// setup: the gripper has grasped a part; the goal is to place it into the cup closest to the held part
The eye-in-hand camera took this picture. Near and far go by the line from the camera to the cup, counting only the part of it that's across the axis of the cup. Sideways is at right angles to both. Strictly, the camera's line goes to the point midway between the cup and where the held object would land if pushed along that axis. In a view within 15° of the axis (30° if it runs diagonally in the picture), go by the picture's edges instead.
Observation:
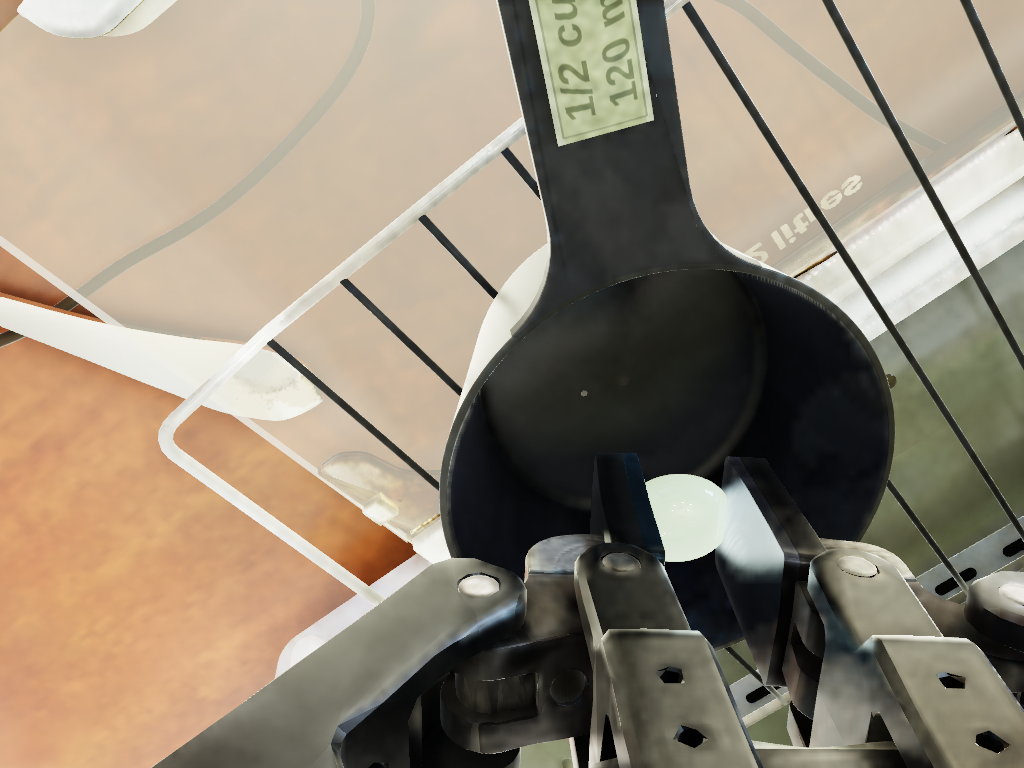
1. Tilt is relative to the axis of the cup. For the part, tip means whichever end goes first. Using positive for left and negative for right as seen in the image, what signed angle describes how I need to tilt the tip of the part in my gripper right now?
10.6°
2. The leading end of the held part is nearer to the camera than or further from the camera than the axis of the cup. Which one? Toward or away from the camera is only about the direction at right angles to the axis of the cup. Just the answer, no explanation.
nearer
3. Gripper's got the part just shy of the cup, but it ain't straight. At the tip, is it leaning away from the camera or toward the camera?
Toward
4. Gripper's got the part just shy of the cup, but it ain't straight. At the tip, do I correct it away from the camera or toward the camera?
Away
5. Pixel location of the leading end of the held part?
(674, 501)
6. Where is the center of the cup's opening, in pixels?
(670, 493)
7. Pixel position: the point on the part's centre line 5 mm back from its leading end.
(677, 523)
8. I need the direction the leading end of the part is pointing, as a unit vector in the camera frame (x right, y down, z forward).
[0.00, -0.67, 0.74]
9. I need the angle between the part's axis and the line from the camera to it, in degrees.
49.6
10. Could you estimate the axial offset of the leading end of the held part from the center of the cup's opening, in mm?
3.1
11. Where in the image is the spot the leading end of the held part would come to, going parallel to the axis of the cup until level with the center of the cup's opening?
(669, 490)
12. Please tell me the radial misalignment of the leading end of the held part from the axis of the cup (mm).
0.9
